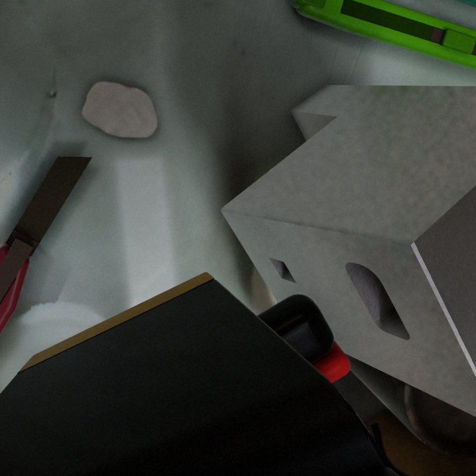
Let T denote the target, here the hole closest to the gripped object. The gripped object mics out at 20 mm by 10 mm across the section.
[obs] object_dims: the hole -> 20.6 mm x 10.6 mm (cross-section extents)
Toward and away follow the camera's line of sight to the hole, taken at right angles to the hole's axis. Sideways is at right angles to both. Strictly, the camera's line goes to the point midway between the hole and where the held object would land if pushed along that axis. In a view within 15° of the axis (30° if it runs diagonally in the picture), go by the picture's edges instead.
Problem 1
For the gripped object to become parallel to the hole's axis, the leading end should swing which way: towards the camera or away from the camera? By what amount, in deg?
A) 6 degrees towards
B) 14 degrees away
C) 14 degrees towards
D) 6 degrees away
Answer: B
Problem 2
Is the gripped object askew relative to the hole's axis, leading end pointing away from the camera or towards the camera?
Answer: Towards
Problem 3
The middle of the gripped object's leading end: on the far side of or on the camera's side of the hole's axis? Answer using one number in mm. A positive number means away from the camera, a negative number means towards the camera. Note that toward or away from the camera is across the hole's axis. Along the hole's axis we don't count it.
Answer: 0.2
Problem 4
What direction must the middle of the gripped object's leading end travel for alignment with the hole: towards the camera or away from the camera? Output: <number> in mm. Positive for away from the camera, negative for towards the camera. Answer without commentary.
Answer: -0.2
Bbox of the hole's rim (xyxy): [345, 262, 409, 340]
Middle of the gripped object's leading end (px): (329, 328)
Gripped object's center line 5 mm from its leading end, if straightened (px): (313, 343)
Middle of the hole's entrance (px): (376, 300)
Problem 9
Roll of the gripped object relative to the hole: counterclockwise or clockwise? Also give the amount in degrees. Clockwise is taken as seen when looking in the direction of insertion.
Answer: Clockwise, 1 degree
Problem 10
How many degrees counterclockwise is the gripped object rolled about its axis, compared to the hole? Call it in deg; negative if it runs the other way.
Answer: -1
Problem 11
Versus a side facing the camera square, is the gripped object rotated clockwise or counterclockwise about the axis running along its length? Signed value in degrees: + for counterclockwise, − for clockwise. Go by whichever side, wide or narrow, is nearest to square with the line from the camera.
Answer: -36
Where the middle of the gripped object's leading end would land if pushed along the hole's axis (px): (368, 293)
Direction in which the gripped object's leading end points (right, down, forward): [0.85, -0.52, -0.06]
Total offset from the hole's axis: 2.3 mm
